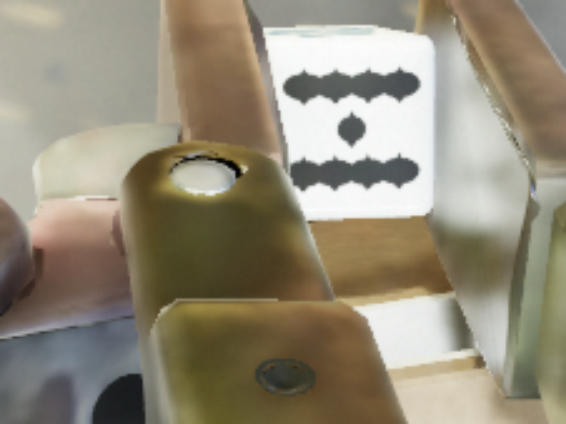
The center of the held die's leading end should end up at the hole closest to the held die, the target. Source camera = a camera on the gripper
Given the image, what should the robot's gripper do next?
Tilt the held die's rear end 8.4° left, pivoting on its leading end. Turn it 9.3° clockwise, as seen from its rear end. Shift the held die 4.1 mm right. Then slide it straight in.
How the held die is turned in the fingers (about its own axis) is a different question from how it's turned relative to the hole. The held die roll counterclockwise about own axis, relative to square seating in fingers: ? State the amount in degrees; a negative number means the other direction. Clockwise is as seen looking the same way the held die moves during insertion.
+8.0
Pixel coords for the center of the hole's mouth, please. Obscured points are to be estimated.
(390, 333)
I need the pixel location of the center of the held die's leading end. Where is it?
(323, 206)
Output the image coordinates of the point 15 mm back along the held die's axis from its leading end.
(322, 40)
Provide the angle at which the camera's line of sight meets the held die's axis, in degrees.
80.8°
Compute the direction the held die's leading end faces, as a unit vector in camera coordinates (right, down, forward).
[0.01, 1.00, 0.02]
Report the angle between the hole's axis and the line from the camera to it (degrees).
75.1°
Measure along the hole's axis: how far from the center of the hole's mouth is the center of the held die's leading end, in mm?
12.3 mm
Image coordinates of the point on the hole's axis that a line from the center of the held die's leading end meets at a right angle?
(369, 199)
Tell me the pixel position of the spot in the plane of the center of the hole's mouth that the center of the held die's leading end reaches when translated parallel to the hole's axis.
(344, 339)
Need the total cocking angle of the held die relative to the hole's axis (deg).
8.6°
